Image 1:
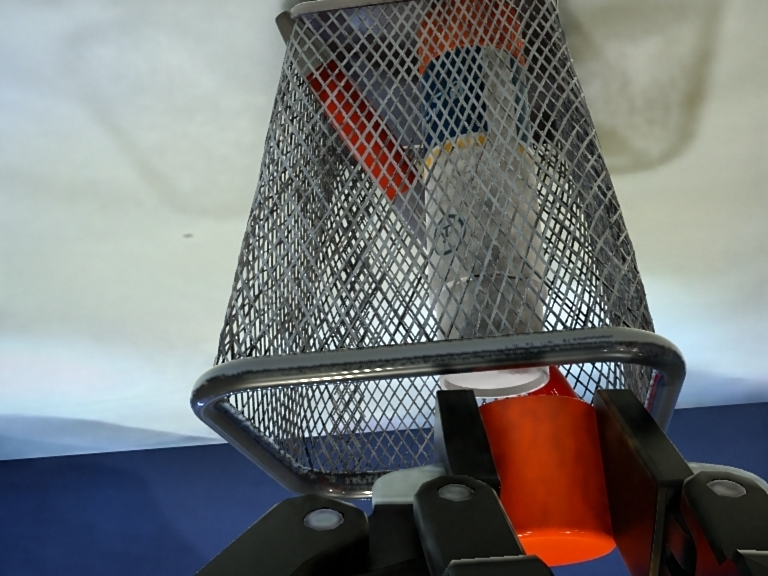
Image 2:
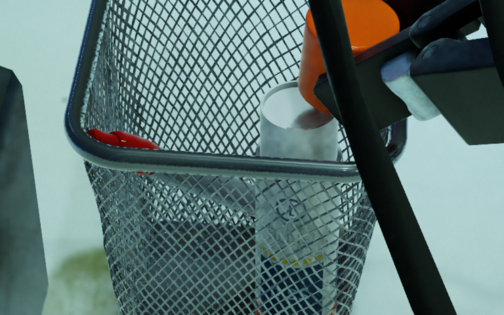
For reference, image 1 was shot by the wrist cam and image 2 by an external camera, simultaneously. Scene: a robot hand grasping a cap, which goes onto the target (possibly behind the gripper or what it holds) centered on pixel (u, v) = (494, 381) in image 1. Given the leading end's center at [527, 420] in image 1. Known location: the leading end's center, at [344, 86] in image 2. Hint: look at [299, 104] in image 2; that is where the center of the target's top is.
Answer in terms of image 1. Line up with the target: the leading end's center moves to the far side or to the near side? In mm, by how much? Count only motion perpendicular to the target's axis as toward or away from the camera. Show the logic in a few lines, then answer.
Image 1: leading end at [527, 420], target at [494, 381]
Image 2: leading end at [344, 86], target at [299, 104]
Let g be the gap along the axis, d the offset away from image 1's camera, and s the offset to the right in image 1
s ≈ 6.1 mm
In image 1 it looks 8.0 mm out along the axis: 0.94 g + 0.33 d - 0.01 s = 8.0
In image 2 it looks 12.8 mm across the axis (right is positive): -1.0 d - 0.08 s = 12.8
Solving: g = 13.2 mm, d = -13.3 mm
Answer: Far side, 13.3 mm
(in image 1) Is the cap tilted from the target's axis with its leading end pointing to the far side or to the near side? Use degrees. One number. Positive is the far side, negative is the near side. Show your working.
If it were straight, the cap would be seen about 73° from end-on
It's seen about 70° from end-on
Its back end leans 73 - 70 = 3° to the near side, so its leading end points to the far side
Answer: 3
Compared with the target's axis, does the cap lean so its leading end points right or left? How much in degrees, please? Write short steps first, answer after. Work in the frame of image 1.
Leading end at [527, 420]
20 mm back along its center line: [539, 523]
If it were straight, that would be at [537, 525]
The difference has a component of 1.9 px right
At about 5.49 px/mm, that's 1.9 / 5.49 = 0.3 mm
Its back end leans asin(0.3 / 20) = 1° that way, so its leading end points left
Answer: Left, 1°
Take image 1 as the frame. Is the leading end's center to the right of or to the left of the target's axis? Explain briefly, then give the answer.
Leading end at [527, 420], target at [494, 381]
Gap along the axis ≈ 13.2 mm
Pushed straight on, it lands at [522, 357]
Its miss has a component of 29.5 px right
Scale that way ≈ 4.84 px/mm
Offset = 29.5 / 4.84 = 6.1 mm
Answer: Right
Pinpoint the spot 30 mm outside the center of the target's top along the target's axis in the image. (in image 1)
[504, 523]
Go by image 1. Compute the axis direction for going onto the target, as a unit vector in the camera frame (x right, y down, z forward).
[-0.02, -0.90, 0.43]
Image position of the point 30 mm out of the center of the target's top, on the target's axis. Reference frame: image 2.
[301, 24]
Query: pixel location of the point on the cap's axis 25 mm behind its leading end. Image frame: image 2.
[353, 19]
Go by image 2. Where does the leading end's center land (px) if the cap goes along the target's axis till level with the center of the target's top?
[342, 121]
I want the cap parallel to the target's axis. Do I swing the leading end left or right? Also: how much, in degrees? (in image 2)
Right, 4°
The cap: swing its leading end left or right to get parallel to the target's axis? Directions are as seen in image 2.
Right
